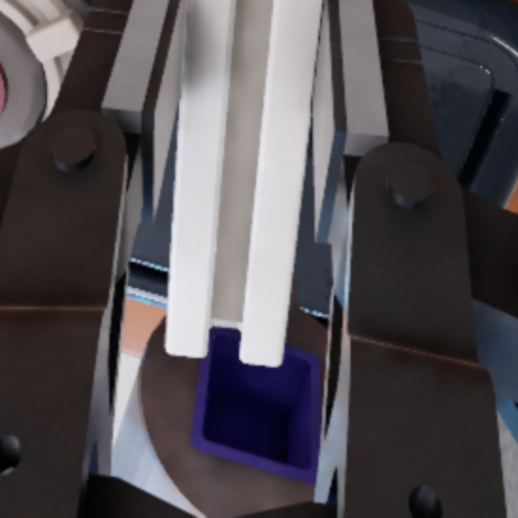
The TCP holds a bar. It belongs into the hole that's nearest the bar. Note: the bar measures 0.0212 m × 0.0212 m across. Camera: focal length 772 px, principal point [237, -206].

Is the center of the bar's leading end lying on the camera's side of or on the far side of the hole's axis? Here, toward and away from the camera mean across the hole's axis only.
Camera's side
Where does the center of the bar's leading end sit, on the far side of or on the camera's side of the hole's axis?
Camera's side
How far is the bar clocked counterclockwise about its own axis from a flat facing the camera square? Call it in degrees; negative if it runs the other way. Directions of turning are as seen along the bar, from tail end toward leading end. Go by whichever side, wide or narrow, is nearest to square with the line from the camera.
0
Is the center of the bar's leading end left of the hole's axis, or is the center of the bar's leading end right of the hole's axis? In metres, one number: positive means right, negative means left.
-0.0119
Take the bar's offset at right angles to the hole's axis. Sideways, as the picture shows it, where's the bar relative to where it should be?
Too far left
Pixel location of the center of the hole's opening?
[259, 397]
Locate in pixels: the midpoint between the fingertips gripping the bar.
[252, 14]
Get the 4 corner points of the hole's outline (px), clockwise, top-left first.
[214, 332], [310, 361], [311, 472], [201, 438]
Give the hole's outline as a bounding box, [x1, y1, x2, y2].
[201, 332, 311, 472]
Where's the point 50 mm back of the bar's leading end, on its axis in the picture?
[247, 81]
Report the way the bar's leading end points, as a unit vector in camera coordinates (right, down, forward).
[-0.07, 0.96, 0.27]
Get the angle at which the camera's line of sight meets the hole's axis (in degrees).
39 deg
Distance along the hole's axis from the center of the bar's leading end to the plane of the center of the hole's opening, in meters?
0.0280 m
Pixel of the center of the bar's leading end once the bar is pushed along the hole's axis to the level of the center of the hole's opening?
[190, 411]
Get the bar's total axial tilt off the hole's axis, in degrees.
11 deg
